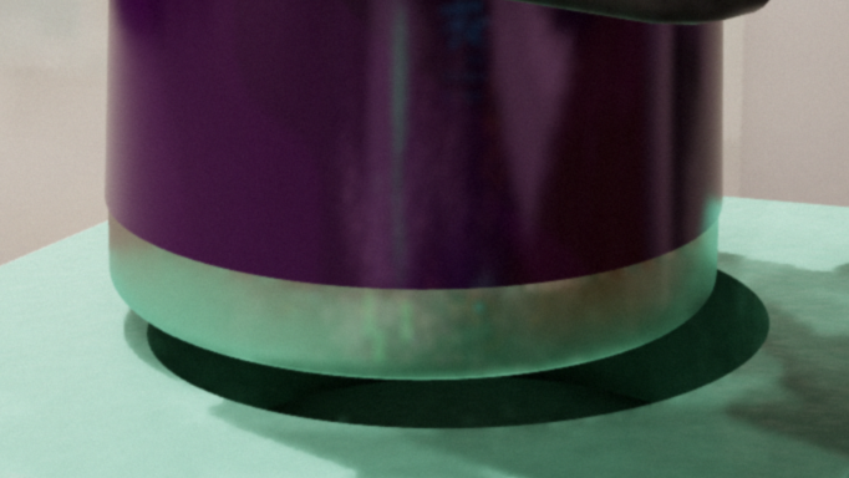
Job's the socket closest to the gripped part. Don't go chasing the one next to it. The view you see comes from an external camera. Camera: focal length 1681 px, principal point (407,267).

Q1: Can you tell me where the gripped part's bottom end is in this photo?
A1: (412,265)

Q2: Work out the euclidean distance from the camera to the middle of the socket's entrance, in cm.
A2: 23.2 cm

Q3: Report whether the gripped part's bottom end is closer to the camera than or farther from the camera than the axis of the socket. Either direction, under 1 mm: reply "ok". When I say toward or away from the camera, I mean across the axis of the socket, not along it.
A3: farther

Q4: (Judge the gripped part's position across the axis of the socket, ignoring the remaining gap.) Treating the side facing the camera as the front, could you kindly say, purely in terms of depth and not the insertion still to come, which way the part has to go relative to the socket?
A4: Toward the front

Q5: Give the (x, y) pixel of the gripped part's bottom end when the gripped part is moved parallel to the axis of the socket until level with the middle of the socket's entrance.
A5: (413,300)

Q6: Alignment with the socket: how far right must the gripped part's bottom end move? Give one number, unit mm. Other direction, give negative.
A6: 6

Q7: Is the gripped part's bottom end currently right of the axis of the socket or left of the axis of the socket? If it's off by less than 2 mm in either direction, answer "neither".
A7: left

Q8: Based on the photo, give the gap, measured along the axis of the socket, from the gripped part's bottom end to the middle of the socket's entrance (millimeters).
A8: 5

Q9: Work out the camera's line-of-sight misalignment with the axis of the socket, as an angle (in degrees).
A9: 72

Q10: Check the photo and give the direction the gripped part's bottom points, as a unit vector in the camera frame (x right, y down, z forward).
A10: [-0.01, 0.94, 0.33]

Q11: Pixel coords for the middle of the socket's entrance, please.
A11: (456,311)

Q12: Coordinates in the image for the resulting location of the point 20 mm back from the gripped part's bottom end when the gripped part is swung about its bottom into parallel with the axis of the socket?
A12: (408,125)

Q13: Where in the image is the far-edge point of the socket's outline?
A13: (451,228)

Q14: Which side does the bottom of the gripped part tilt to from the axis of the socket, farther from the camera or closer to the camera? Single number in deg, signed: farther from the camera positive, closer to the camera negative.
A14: 3

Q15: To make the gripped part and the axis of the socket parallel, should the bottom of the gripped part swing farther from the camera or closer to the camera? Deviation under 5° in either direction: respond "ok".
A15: ok

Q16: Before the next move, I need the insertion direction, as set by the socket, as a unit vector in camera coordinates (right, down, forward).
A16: [0.03, 0.96, 0.29]
